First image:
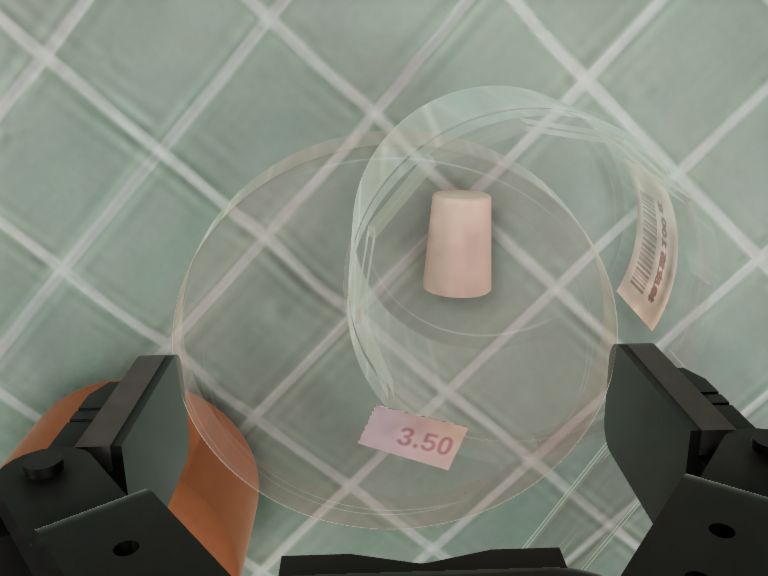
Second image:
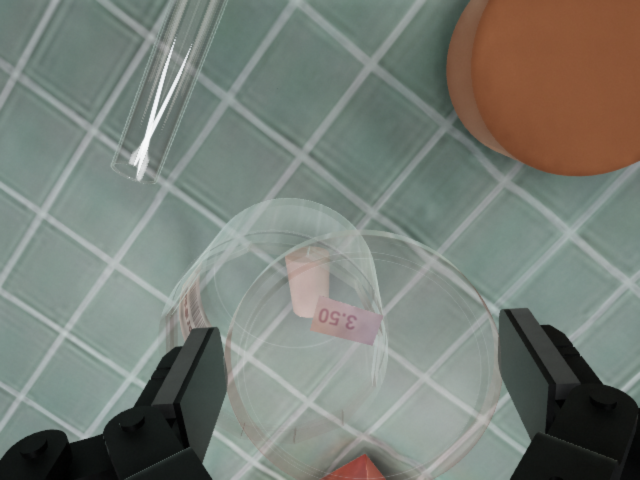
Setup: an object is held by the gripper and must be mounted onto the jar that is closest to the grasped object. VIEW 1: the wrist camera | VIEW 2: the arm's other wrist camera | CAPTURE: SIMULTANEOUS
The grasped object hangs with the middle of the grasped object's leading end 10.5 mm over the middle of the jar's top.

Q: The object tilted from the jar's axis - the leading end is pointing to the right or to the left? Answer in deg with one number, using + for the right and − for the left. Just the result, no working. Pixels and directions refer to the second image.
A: 1
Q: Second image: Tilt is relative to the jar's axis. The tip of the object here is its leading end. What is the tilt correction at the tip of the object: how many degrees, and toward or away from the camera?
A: 6° toward the camera
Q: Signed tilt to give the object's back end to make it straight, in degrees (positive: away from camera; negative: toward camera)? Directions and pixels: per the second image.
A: +6°
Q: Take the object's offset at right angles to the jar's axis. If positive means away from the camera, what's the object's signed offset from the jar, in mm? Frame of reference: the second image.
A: -7.5 mm
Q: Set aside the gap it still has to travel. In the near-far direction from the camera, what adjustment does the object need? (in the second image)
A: Move it farther from the camera.
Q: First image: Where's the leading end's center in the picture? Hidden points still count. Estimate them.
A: (394,336)
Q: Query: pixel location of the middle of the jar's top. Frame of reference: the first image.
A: (533,305)
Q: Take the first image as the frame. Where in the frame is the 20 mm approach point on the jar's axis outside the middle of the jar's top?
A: (556,345)
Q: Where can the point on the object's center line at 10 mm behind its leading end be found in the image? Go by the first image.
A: (396,363)
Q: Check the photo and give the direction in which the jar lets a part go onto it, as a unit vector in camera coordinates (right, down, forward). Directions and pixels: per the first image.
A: [-0.03, -0.35, 0.94]
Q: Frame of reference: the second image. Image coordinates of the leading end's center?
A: (360,358)
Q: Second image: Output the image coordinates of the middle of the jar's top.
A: (272,352)
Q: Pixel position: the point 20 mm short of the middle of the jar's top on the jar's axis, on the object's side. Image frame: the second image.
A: (263,385)
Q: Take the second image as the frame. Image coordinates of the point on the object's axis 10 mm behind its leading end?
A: (360,373)
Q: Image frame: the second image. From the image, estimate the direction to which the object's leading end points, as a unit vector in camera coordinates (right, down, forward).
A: [0.06, -0.19, 0.98]
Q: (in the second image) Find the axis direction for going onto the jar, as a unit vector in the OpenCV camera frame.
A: [0.05, -0.29, 0.95]
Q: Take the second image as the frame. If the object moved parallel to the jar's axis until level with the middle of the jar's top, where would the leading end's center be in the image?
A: (359,342)
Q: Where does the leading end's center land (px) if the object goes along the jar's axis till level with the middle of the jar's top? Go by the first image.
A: (392,316)
